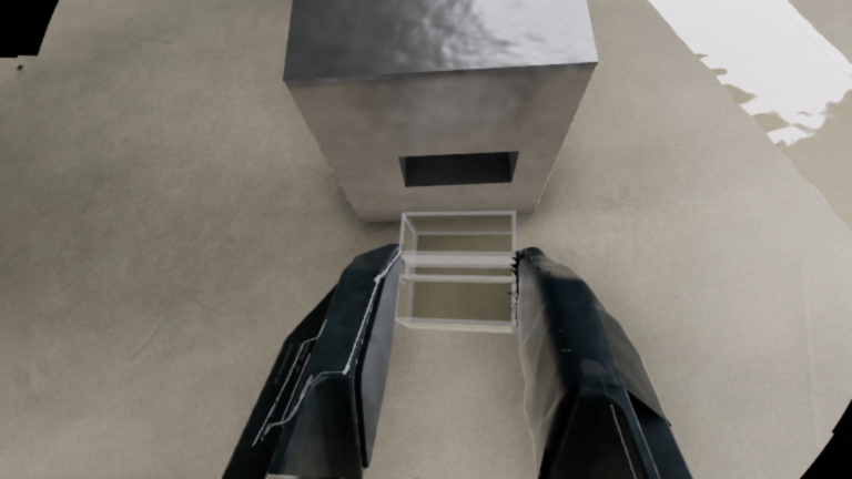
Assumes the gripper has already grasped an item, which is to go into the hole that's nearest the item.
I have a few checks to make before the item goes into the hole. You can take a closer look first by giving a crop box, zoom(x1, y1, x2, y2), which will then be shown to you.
zoom(330, 110, 600, 380)
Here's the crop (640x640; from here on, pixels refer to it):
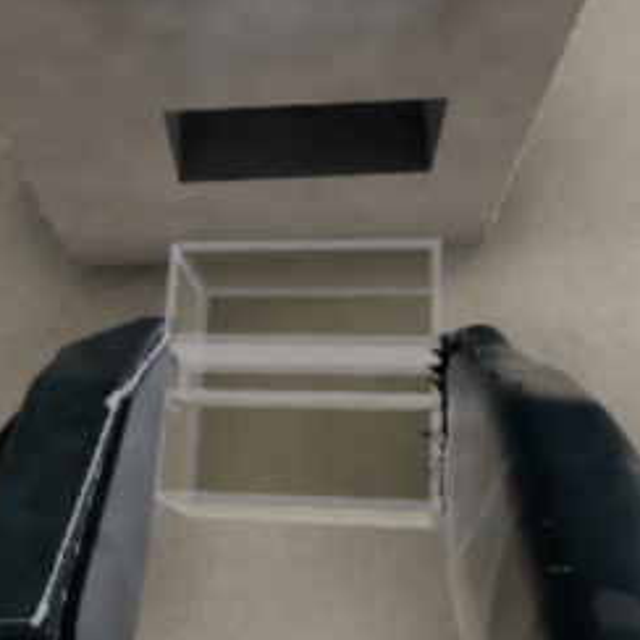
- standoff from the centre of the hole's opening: 13.2 mm
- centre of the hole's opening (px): [304, 143]

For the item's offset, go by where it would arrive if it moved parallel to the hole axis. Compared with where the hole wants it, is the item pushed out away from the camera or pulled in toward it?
Pushed out
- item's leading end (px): [311, 265]

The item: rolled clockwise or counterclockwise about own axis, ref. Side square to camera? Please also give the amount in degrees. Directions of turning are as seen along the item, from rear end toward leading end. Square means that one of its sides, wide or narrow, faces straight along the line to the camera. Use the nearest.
8 deg counterclockwise
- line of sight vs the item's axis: 69 deg
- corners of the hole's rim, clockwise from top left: [162, 111], [449, 97], [430, 171], [179, 183]
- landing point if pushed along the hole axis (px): [306, 162]

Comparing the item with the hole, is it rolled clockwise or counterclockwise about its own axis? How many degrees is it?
7 deg counterclockwise

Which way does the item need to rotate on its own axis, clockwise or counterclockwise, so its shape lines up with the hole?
clockwise

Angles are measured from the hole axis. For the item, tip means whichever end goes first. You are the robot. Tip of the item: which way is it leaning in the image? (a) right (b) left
a
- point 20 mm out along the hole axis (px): [312, 308]
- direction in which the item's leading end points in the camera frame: [0.07, -0.95, 0.31]
